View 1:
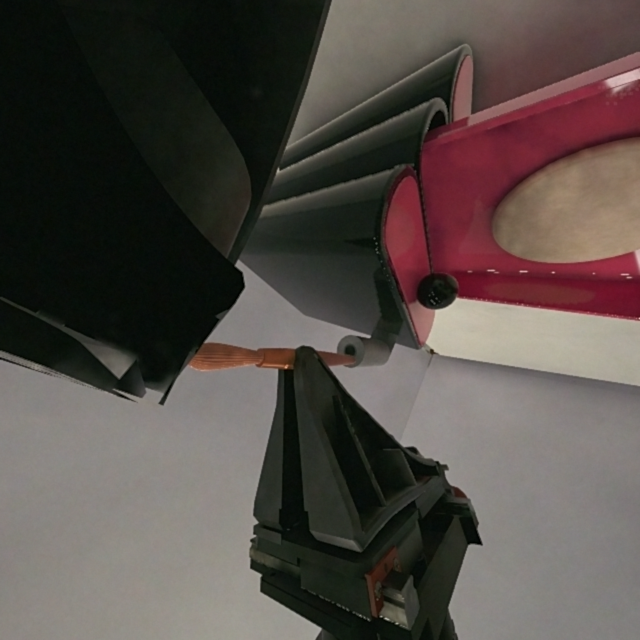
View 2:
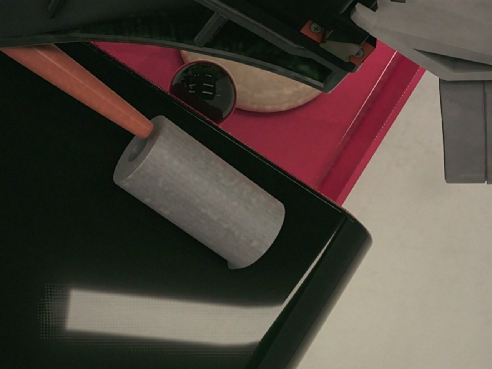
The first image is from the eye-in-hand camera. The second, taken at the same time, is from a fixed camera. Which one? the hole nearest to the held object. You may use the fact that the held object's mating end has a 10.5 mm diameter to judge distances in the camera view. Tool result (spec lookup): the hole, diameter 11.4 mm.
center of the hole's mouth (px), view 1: (349,351)
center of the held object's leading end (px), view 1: (353,359)
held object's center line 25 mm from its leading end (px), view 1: (336,359)
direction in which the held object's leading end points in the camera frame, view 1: [0.64, 0.17, 0.75]
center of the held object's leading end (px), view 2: (150,133)
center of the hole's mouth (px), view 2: (138,148)
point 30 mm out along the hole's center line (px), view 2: (68,99)
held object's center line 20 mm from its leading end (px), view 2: (103,100)
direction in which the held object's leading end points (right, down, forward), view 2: [0.76, 0.54, 0.36]
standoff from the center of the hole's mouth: 0.10 cm
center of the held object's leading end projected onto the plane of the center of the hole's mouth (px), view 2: (152,134)
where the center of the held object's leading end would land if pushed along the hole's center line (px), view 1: (353,359)

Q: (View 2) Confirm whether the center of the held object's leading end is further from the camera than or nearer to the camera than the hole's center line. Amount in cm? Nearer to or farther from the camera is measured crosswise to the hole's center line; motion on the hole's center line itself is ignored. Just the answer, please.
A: 0.47 cm nearer

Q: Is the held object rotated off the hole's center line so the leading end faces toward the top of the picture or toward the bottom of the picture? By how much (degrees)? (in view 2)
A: 1 degree up

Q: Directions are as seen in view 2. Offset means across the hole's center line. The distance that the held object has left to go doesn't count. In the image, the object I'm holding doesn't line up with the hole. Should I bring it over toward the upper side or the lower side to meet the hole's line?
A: lower

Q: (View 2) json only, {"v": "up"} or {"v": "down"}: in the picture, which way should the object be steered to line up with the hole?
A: {"v": "down"}
